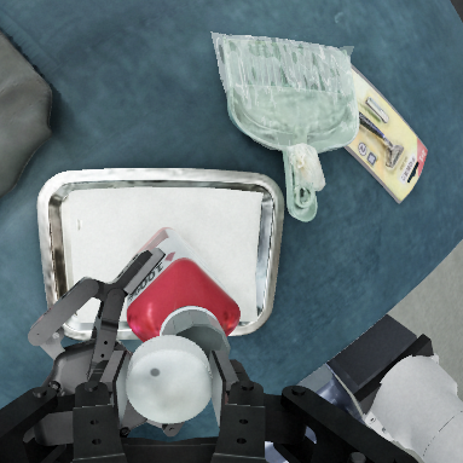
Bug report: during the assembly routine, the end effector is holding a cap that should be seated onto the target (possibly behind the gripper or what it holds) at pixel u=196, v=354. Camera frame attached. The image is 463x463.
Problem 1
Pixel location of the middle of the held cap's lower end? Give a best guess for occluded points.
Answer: (169, 371)
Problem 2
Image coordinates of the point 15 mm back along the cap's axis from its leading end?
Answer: (169, 387)
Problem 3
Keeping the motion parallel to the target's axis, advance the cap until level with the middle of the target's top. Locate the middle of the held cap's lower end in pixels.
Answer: (168, 367)
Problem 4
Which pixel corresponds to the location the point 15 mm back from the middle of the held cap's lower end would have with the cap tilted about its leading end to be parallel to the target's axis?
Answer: (171, 390)
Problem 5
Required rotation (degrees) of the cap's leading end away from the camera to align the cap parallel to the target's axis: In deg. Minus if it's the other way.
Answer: -7
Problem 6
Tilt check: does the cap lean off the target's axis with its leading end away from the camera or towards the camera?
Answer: away
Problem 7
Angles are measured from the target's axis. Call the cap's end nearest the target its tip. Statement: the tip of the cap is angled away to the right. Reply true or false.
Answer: true
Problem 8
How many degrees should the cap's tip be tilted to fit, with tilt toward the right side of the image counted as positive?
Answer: -3°
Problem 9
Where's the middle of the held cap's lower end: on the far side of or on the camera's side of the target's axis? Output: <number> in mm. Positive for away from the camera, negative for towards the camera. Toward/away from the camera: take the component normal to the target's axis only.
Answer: 4
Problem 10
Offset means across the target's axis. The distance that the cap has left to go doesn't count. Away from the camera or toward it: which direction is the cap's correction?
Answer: Toward the camera.
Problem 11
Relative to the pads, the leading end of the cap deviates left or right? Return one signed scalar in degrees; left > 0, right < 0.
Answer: 1
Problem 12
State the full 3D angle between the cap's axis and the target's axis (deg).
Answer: 8°
